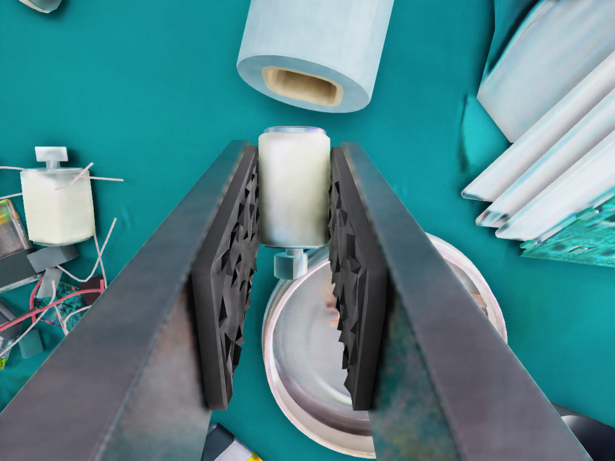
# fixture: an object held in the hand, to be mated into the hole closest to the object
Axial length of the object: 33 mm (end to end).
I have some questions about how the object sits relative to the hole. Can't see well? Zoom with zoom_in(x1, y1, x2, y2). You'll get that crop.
zoom_in(130, 20, 490, 380)
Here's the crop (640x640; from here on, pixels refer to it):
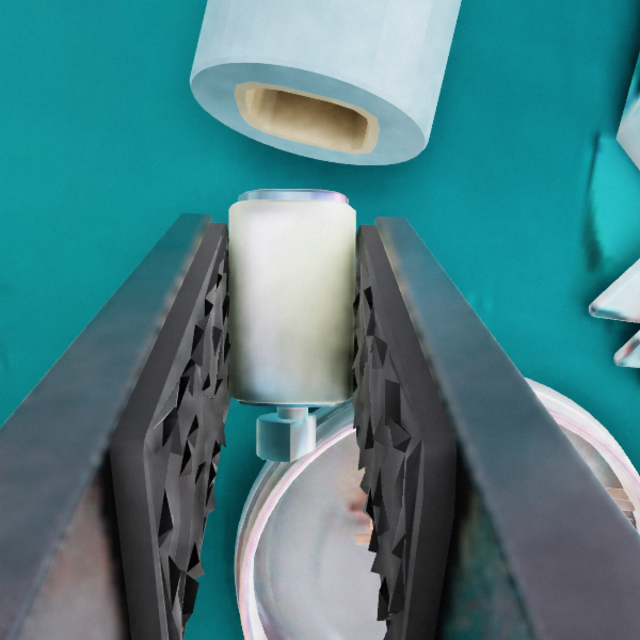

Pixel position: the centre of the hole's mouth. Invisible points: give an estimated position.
(308, 121)

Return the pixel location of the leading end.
(293, 196)

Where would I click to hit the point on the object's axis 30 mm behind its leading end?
(292, 433)

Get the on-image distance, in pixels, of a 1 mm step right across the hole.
7.4

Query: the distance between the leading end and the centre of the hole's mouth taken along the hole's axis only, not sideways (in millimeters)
12 mm

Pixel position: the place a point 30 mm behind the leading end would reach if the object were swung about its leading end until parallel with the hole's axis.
(239, 430)

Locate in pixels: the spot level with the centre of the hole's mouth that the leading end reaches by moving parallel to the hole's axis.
(315, 101)

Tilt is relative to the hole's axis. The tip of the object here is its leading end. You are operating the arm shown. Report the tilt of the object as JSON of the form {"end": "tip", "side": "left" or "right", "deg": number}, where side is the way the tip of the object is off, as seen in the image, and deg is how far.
{"end": "tip", "side": "left", "deg": 13}

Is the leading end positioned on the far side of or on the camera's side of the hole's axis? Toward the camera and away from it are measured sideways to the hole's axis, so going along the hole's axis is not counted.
camera's side

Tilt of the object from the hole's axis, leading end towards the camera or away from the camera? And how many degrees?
towards, 4°

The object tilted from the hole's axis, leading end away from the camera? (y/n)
no
